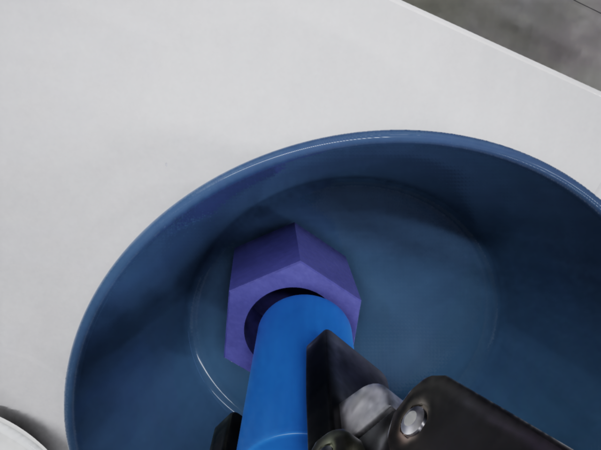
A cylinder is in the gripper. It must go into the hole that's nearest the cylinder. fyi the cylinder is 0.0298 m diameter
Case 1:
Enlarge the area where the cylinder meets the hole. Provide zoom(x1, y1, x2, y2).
zoom(190, 220, 420, 450)
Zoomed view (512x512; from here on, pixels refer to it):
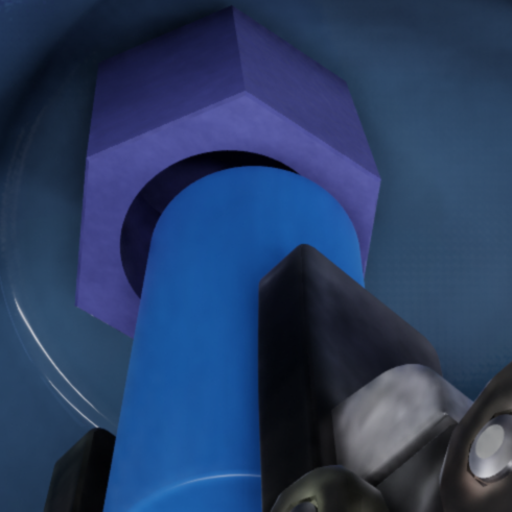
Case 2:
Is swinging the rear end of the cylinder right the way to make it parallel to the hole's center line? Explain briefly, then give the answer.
Leading end at (254, 257)
30 mm back along its center line: (251, 395)
If it were straight, that would be at (272, 392)
The difference has a component of 21.6 px left
At about 8.44 px/mm, that's 21.6 / 8.44 = 2.6 mm
Its rear end leans asin(2.6 / 30) = 5° that way, so its leading end points right
So: Yes
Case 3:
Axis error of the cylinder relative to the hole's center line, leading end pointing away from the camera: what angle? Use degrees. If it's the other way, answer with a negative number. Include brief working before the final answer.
If it were straight, the cylinder would be seen about 32° from end-on
It's seen about 32° from end-on
Its rear end leans 32 - 32 = 0°
So: 0
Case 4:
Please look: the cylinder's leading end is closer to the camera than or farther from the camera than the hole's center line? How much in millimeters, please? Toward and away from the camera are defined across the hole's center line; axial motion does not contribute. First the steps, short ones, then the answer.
Leading end at (254, 257), hole at (226, 245)
Gap along the axis ≈ 2.7 mm
Pushed straight in, it lands at (253, 247)
Its miss has a component of 5.1 px farther from the camera
Scale that way ≈ 6.03 px/mm
Offset = 5.1 / 6.03 = 0.8 mm
So: Farther, 0.8 mm
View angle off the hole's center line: 31°
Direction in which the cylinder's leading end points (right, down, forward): [0.02, -0.35, 0.94]
